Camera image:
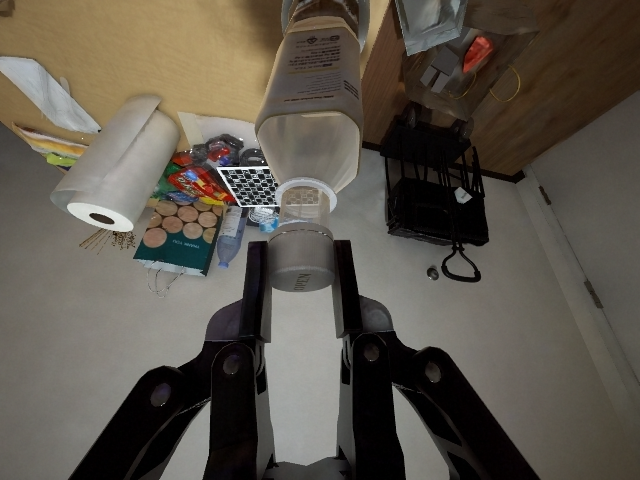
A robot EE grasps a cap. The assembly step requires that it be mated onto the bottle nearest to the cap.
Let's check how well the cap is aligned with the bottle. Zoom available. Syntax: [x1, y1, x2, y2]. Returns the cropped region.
[250, 200, 350, 300]
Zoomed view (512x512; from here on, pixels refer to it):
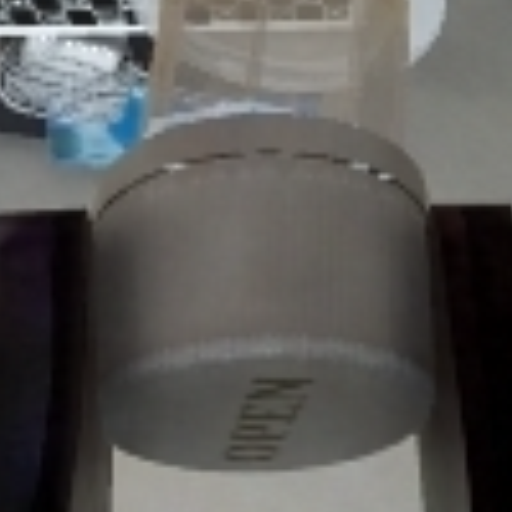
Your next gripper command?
Swing the cap's rear end 6 degrees to the left and 5 degrees further from the camera, pivoting on its leading end. Then push it straight on.
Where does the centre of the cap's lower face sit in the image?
[262, 207]
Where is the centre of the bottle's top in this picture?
[267, 172]
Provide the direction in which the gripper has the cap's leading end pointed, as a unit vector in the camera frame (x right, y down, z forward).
[-0.06, -0.86, 0.51]
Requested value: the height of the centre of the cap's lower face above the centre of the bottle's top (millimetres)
3.7
